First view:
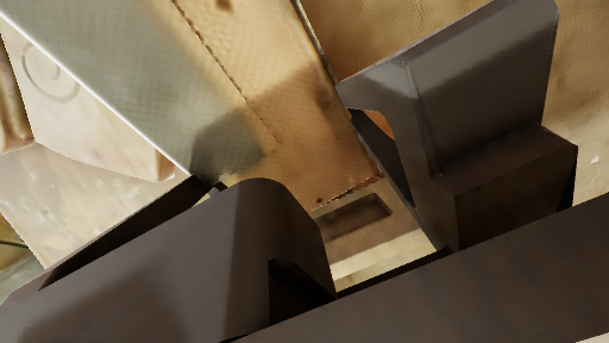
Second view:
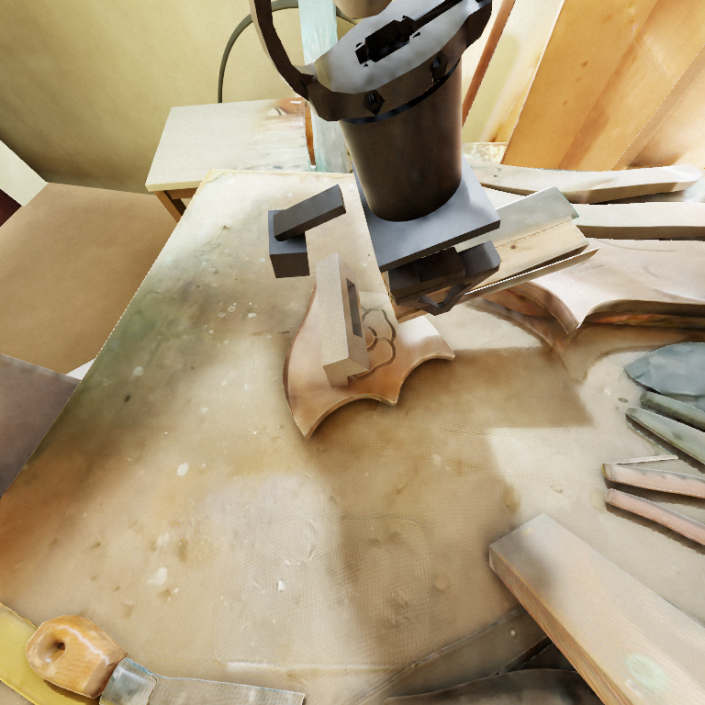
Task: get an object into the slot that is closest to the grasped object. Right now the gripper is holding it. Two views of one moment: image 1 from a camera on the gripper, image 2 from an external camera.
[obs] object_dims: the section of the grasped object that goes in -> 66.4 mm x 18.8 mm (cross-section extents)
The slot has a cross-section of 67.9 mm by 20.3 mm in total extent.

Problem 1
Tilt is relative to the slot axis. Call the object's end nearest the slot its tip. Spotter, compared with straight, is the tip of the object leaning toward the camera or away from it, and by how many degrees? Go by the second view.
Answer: Toward the camera, 12°

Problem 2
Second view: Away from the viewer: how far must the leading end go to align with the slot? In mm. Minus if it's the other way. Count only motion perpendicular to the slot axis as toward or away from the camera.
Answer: -0.2

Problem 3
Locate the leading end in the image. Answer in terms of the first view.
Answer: [320, 193]

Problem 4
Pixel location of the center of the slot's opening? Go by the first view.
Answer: [338, 222]

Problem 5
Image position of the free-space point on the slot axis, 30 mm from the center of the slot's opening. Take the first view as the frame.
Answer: [324, 199]

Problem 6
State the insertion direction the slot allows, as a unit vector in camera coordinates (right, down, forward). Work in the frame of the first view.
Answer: [0.38, 0.59, 0.71]

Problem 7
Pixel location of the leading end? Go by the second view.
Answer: [387, 293]

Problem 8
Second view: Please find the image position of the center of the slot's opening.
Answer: [354, 307]

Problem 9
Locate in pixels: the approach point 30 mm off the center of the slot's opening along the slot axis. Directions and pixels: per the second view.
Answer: [381, 296]

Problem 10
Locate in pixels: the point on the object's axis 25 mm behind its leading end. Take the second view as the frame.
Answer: [413, 283]

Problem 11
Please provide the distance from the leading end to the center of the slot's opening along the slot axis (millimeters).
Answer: 36.3

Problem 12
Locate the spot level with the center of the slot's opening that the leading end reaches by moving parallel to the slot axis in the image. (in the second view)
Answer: [354, 307]

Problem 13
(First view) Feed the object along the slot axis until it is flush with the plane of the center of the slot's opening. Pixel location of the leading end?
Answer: [338, 222]
